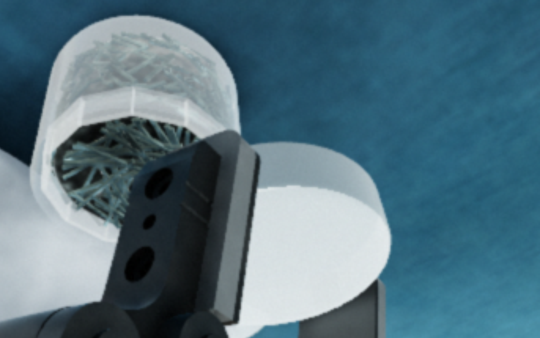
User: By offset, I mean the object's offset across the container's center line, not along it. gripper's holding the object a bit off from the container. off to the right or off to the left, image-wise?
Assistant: to the right
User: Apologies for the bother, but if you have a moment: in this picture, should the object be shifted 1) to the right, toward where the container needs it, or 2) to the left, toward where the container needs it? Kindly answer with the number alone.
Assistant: 2
